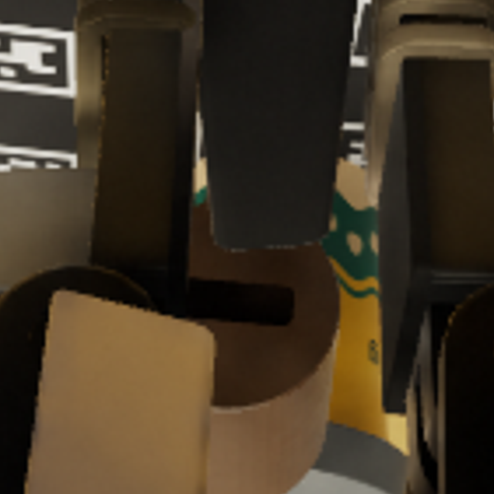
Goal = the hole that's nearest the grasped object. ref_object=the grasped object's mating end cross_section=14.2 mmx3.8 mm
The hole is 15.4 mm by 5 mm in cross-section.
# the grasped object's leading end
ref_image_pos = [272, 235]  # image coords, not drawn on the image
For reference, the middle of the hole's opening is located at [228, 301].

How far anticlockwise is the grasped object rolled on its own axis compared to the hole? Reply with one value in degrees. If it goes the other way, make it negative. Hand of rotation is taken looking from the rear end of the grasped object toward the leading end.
12
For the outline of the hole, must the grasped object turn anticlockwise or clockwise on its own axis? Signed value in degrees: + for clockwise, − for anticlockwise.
12
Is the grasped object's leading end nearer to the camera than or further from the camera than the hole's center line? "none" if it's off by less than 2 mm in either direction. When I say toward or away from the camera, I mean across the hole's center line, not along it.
none
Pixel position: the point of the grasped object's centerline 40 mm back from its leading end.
[275, 53]
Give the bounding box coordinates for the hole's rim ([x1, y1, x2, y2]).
[159, 275, 295, 327]
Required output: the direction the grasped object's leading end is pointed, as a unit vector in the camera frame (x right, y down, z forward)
[-0.05, 0.52, 0.86]
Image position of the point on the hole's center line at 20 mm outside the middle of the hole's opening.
[227, 230]
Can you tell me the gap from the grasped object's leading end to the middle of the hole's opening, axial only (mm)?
17 mm
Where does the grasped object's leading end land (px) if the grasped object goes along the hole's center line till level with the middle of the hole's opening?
[270, 296]
